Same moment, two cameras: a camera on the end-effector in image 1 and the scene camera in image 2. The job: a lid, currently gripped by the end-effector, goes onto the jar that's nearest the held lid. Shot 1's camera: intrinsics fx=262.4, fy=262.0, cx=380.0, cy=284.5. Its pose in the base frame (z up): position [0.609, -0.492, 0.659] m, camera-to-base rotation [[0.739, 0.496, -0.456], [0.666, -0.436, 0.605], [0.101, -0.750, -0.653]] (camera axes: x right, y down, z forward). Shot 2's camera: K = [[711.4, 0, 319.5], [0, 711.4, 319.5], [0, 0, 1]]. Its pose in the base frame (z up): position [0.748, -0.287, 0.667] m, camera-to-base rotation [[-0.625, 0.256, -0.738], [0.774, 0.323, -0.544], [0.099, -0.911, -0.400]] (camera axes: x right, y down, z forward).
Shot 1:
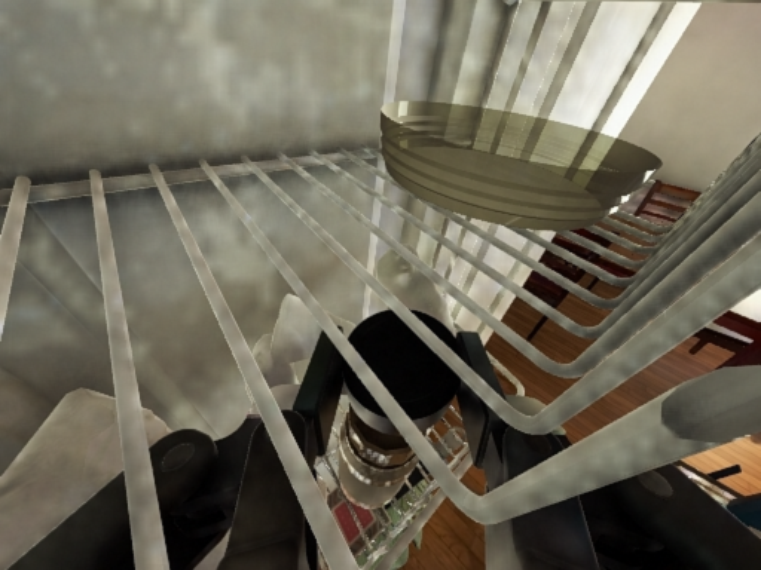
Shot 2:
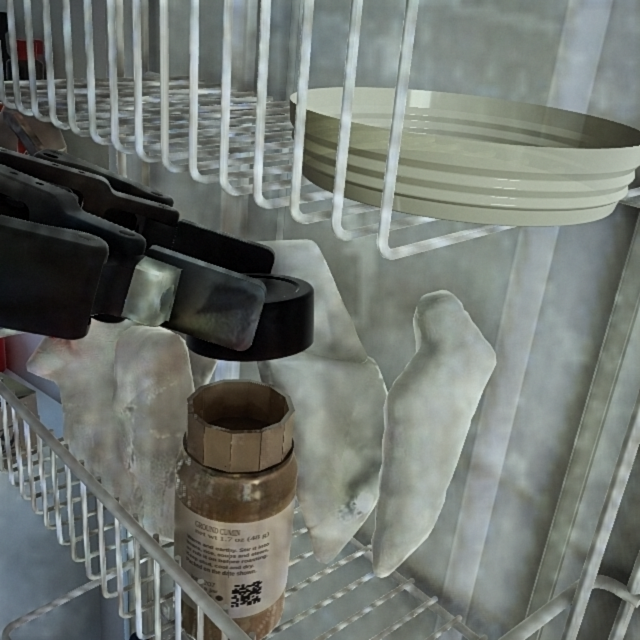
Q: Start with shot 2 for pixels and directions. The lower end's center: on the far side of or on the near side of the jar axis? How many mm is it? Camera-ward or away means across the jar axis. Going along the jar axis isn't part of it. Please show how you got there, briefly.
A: Shot 2: lower end at (250, 339), jar at (241, 403)
Shot 1: lower end at (399, 376), jar at (389, 409)
Let g be the gap along the axis, d the offset away from shot 2's camera, and s the offset to the right in shot 2
s ≈ 1.8 mm
In shot 2 it looks 22.2 mm out along the axis: 0.86 g + 0.51 d = 22.2
In shot 1 it looks 0.4 mm across the axis (right is positive): -0.95 d - 0.3 s = 0.4
Solving: g = 26.4 mm, d = -1.0 mm
Final answer: 1.0 mm to the near side
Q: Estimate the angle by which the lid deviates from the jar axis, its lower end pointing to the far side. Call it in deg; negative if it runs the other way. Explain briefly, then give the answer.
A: Lower end at (250, 339)
10 mm back along its center line: (249, 311)
If it were straight, that would be at (252, 313)
The difference has a component of 1.4 px to the far side
At about 1.17 px/mm, that's 1.4 / 1.17 = 1.2 mm
Its rear end leans asin(1.2 / 10) = 7° that way, so its lower end points to the near side
Final answer: -7
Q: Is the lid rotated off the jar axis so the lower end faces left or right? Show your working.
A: Lower end at (250, 339)
10 mm back along its center line: (249, 311)
If it were straight, that would be at (252, 313)
The difference has a component of 2.7 px left
At about 2.95 px/mm, that's 2.7 / 2.95 = 0.9 mm
Its rear end leans asin(0.9 / 10) = 5° that way, so its lower end points right
Final answer: Right
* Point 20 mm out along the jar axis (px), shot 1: (395, 388)
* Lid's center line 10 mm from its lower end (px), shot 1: (400, 365)
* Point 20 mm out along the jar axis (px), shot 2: (244, 354)
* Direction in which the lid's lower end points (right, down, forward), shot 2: [0.00, 0.96, 0.29]
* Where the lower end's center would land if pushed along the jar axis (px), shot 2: (245, 405)
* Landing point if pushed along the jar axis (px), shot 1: (391, 405)
